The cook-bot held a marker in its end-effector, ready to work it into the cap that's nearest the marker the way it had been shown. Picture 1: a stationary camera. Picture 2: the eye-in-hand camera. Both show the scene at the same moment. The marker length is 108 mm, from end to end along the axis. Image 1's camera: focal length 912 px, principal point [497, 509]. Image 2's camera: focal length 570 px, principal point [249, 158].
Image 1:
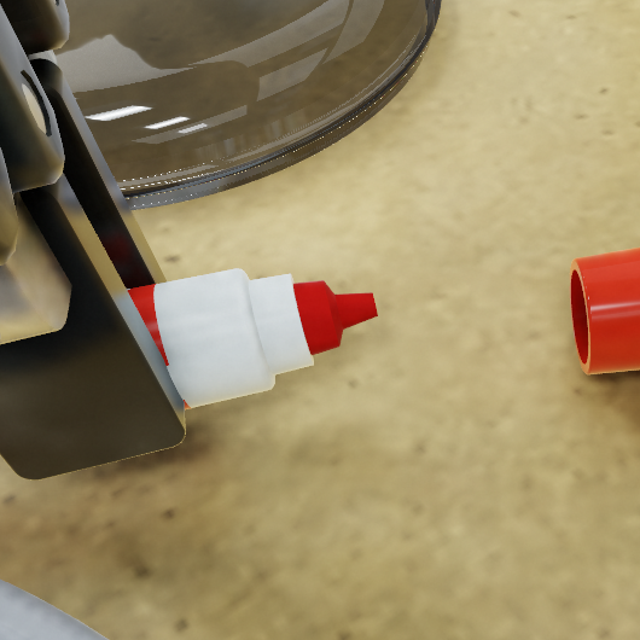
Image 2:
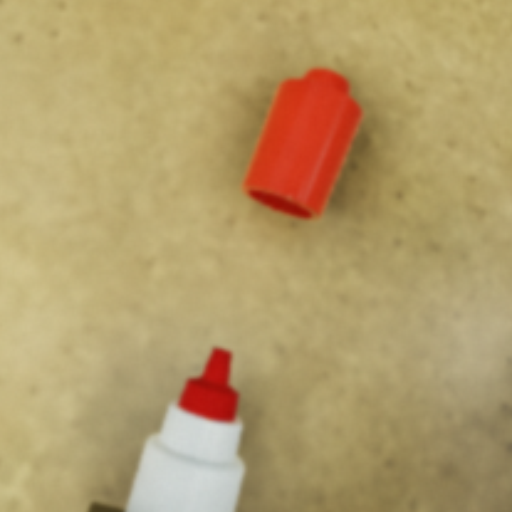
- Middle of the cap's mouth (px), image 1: [579, 317]
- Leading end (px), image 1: [375, 304]
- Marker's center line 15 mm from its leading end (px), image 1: [265, 327]
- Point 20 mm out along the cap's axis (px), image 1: [440, 335]
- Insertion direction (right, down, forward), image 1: [0.99, -0.14, 0.04]
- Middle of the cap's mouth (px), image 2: [280, 204]
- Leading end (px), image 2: [223, 349]
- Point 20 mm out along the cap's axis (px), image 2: [241, 303]
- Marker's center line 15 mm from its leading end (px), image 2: [198, 444]
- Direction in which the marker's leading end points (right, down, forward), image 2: [0.26, -0.93, 0.25]
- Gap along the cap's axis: 28.2 mm
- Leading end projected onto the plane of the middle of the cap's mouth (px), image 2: [282, 197]
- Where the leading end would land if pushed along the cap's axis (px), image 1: [579, 277]

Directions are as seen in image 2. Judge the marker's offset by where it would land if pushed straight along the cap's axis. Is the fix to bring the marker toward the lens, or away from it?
Away from the lens, 6.6 mm.

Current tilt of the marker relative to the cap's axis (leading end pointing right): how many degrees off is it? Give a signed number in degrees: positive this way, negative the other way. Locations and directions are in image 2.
-7

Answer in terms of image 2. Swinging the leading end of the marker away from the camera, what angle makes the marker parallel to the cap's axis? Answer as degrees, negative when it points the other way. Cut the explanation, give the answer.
1
